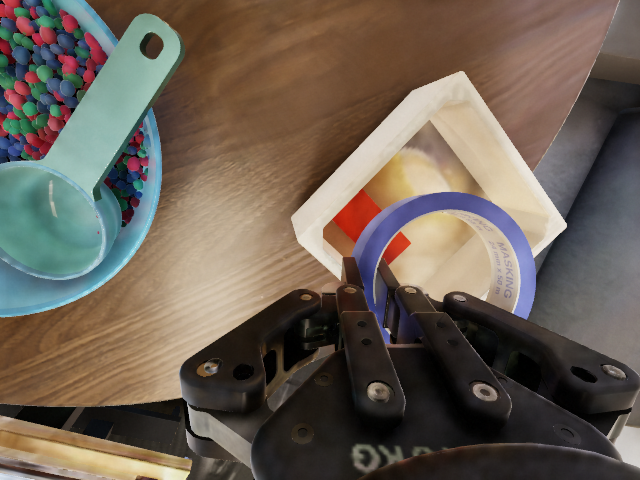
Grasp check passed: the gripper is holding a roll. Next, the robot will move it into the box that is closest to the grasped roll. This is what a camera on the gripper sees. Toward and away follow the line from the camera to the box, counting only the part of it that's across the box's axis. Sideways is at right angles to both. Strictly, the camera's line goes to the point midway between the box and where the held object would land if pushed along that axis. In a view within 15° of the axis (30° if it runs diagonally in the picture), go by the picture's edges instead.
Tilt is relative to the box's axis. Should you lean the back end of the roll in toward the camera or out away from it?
away
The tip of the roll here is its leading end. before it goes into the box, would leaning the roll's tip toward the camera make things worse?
no
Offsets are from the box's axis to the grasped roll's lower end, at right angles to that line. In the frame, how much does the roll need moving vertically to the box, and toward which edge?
27 mm, toward the top edge
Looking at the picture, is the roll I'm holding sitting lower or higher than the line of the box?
lower
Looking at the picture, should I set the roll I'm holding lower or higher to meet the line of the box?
higher
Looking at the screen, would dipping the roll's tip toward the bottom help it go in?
No
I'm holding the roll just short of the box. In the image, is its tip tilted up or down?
Down
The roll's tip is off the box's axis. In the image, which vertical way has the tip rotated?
Down
